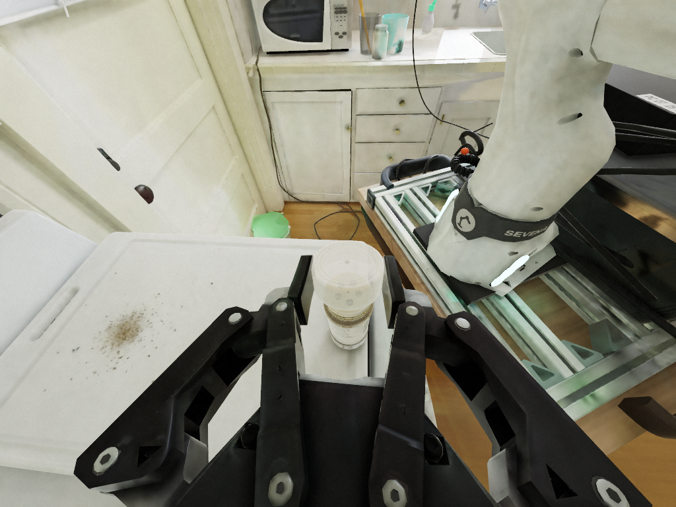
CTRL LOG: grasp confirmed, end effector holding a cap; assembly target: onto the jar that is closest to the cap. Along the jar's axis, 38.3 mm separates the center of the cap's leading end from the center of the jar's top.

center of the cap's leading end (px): (347, 282)
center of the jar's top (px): (348, 291)
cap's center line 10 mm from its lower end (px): (347, 271)
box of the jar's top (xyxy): [324, 271, 372, 315]
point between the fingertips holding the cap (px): (347, 264)
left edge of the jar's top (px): (324, 292)
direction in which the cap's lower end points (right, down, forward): [0.04, 0.76, 0.64]
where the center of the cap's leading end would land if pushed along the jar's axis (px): (348, 305)
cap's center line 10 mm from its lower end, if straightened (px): (347, 274)

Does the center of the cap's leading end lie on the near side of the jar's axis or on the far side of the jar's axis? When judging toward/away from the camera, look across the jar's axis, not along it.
near side

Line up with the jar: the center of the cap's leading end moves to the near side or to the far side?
far side

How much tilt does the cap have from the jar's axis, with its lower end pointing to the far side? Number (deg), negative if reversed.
-14
